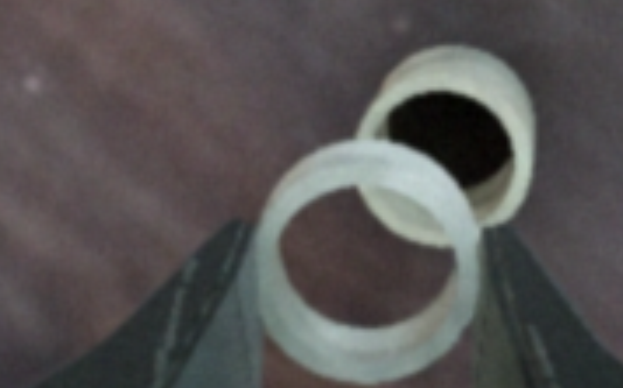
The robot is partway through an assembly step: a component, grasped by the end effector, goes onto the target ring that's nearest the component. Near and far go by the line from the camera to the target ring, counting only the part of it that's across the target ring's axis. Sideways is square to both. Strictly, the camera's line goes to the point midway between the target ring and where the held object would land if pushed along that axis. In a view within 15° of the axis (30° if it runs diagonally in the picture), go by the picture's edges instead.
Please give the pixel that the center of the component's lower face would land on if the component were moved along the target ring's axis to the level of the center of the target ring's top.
[405, 156]

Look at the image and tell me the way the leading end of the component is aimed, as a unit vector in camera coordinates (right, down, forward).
[-0.01, -0.28, 0.96]

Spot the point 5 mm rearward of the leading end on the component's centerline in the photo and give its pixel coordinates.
[366, 261]

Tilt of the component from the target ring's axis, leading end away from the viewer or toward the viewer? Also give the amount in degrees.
away, 2.2°

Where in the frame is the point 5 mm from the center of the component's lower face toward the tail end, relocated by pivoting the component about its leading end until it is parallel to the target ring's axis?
[361, 261]

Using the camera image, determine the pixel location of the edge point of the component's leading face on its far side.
[332, 342]

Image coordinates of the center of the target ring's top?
[441, 161]

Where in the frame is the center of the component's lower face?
[368, 245]

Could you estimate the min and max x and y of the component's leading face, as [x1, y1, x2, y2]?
[259, 139, 476, 347]

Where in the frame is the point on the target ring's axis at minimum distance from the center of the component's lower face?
[412, 251]
